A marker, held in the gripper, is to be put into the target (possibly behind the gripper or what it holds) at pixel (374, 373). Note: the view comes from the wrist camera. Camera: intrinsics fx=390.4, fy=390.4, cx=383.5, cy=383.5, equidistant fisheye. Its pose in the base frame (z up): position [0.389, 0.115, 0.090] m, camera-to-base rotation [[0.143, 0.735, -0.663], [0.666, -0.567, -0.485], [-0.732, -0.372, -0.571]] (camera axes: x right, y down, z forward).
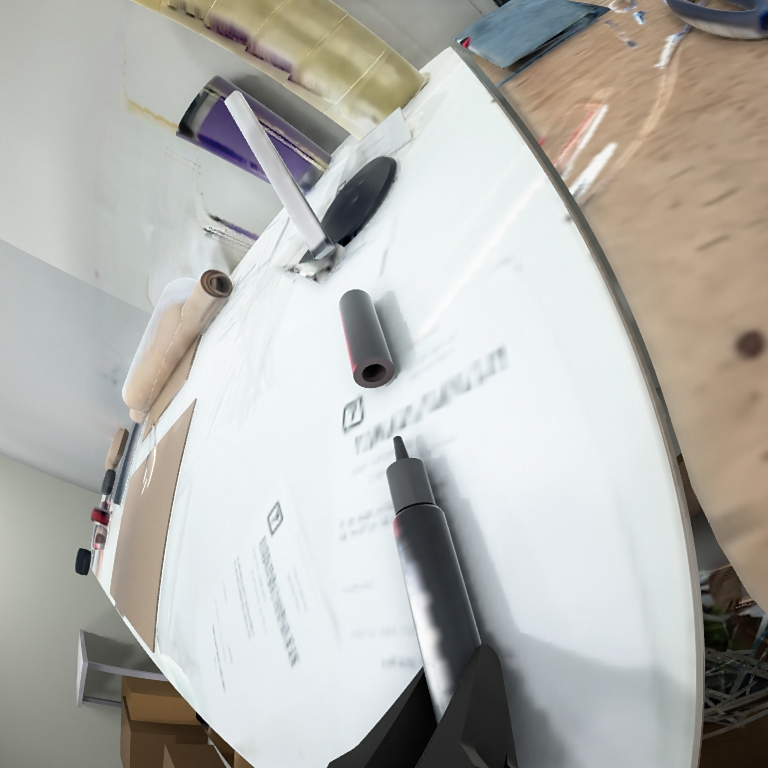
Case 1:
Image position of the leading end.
(397, 437)

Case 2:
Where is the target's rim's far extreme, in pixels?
(376, 381)

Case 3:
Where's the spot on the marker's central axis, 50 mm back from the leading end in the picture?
(435, 589)

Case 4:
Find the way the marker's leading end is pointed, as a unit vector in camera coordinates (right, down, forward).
[-0.17, -0.67, 0.72]

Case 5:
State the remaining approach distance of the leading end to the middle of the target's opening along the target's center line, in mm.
29 mm

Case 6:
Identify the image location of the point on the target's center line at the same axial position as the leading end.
(391, 435)

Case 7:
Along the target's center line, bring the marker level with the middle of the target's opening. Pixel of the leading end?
(379, 375)

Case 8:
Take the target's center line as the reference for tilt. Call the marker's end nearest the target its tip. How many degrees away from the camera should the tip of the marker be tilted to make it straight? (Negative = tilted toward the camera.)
-3°

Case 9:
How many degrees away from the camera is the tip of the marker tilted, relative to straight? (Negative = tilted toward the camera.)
3°

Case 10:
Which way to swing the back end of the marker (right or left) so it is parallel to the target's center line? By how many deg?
right, 1°

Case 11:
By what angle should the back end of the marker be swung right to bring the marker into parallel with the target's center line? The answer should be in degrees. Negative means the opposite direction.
1

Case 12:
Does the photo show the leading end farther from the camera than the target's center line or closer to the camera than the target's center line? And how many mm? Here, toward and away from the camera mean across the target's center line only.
farther, 2 mm

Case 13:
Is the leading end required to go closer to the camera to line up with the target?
yes

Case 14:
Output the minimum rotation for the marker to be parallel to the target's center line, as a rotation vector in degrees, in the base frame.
[0, 3, -1]

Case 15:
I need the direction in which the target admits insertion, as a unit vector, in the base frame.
[-1.00, -0.07, 0.02]
